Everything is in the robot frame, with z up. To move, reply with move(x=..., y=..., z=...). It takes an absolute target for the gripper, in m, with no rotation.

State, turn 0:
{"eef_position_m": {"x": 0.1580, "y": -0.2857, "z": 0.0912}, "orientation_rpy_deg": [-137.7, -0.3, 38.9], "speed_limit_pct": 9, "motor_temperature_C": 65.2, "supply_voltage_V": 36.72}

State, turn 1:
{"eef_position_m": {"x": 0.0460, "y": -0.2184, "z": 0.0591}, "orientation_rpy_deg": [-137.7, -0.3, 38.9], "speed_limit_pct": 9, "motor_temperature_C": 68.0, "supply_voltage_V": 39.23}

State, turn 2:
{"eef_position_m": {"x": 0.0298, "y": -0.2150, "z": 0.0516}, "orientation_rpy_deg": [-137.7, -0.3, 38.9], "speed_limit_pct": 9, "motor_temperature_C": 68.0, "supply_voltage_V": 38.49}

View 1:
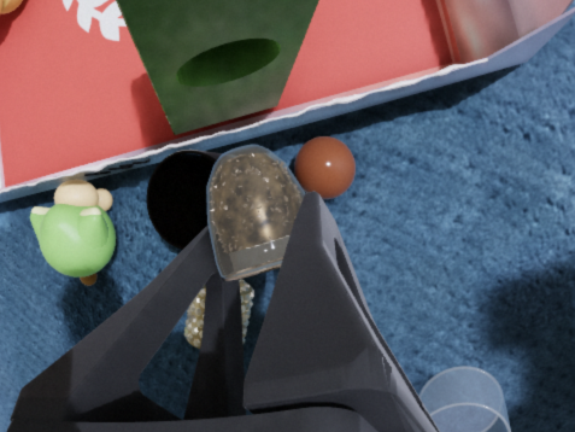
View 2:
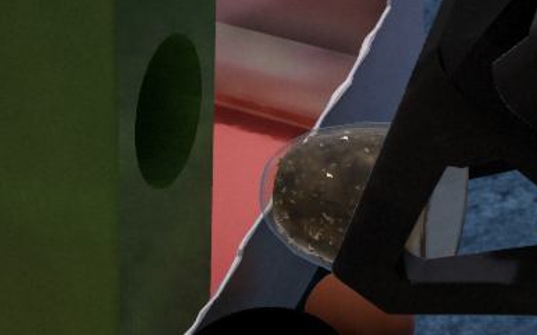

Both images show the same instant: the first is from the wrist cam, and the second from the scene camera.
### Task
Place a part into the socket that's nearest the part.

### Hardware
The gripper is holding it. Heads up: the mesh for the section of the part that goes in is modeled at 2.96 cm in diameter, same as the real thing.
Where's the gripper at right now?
{"x": 0.0298, "y": -0.2150, "z": 0.0516}
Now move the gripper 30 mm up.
move(x=0.0298, y=-0.2150, z=0.0816)
